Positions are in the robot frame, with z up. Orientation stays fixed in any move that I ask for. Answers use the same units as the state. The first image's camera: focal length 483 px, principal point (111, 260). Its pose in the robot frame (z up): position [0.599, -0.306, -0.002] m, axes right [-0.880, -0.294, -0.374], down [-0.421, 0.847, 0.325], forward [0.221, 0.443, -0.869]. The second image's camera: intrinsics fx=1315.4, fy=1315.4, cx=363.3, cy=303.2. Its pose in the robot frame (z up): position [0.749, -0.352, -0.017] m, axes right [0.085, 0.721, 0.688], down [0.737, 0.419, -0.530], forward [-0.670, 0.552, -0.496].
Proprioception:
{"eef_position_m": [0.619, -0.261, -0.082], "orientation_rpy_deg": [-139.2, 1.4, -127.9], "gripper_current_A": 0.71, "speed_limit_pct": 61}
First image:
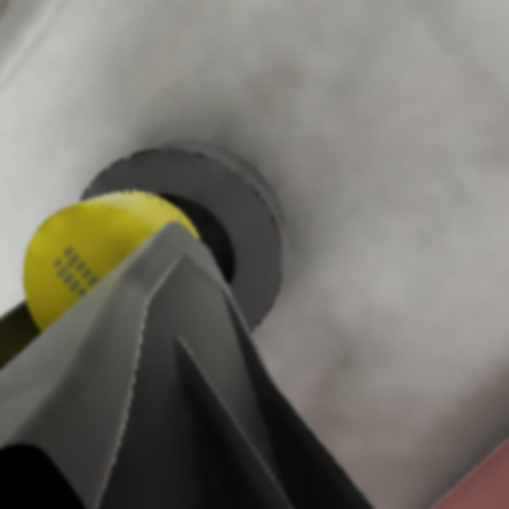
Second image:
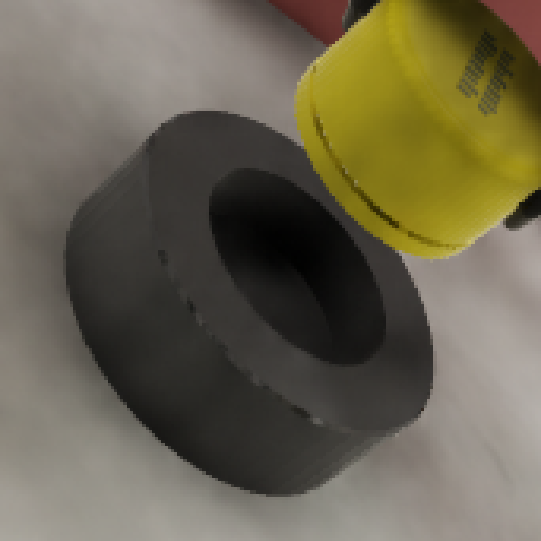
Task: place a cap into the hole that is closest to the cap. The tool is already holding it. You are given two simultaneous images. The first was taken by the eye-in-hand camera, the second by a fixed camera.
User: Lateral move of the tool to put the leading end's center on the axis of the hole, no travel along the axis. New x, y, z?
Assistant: [0.616, -0.254, -0.082]
